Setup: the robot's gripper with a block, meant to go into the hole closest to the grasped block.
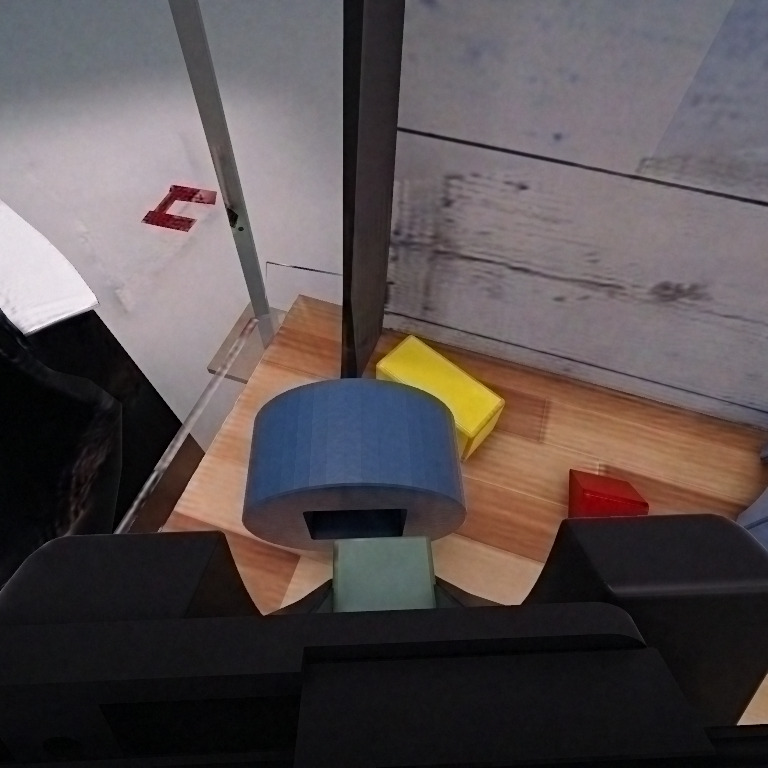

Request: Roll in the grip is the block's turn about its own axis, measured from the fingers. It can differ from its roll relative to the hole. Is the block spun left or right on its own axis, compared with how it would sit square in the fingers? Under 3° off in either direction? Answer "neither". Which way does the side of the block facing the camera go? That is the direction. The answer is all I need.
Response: neither
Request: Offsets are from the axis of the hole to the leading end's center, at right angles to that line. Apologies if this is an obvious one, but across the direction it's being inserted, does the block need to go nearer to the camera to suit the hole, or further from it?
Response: further
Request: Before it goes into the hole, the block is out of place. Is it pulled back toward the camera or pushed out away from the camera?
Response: Pulled back
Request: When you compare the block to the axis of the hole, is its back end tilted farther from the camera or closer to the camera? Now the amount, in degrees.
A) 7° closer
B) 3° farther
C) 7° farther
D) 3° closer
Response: A
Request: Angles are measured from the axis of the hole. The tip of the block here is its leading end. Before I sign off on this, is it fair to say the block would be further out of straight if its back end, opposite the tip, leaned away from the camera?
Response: No
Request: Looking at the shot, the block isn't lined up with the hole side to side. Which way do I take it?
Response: Left
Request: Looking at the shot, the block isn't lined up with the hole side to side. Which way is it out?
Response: Right
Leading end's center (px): (380, 553)
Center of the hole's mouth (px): (356, 525)
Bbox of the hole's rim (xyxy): [301, 508, 408, 540]
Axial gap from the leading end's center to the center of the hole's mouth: 9.9 mm
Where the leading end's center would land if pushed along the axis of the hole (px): (380, 523)
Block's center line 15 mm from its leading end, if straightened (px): (382, 603)
